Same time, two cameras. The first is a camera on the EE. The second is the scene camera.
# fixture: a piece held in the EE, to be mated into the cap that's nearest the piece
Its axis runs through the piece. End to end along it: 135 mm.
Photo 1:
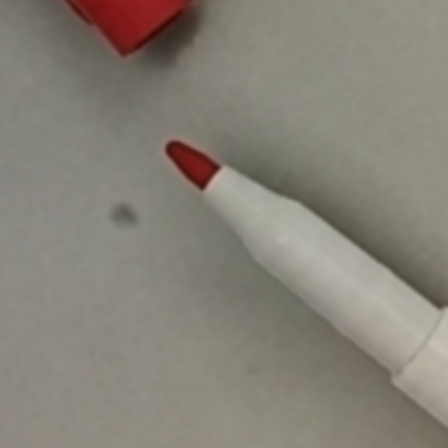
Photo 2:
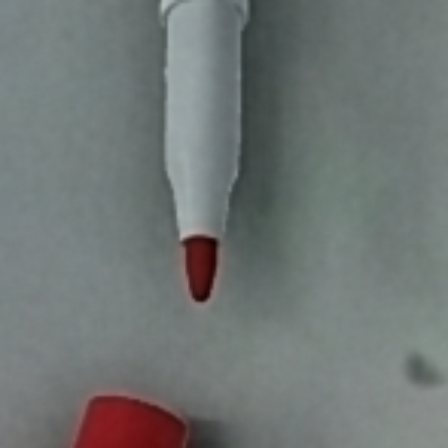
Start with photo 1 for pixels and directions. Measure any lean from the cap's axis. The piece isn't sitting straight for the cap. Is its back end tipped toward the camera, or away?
Toward

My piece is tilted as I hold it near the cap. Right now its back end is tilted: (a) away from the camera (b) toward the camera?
b

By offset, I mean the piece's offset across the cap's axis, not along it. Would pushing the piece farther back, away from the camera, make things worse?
No

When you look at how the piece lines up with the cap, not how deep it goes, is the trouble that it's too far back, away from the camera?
No

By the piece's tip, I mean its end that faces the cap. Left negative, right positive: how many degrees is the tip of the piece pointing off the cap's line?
-12°

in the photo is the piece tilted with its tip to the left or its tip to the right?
left

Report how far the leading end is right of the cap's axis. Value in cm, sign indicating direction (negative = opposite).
-0.76

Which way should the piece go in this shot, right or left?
It should go right.
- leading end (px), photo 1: (167, 143)
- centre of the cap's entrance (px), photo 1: (159, 29)
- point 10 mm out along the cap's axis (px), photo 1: (214, 96)
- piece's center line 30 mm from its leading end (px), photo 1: (380, 312)
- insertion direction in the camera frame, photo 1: [-0.64, -0.77, 0.01]
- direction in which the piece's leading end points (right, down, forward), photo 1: [-0.78, -0.61, 0.14]
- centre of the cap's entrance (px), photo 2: (138, 415)
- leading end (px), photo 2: (200, 302)
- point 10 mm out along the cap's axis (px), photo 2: (165, 326)
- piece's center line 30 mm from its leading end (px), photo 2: (203, 56)
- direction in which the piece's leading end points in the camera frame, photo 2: [0.00, 0.84, -0.54]
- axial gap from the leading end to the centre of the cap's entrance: 1.07 cm
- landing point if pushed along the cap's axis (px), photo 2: (172, 401)
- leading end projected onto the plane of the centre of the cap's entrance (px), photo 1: (106, 70)

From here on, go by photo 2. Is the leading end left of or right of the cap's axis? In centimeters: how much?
right, 0.28 cm

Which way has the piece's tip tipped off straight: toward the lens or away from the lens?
Toward the lens, by 2°.

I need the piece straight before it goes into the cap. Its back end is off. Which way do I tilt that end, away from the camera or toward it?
Toward the camera.
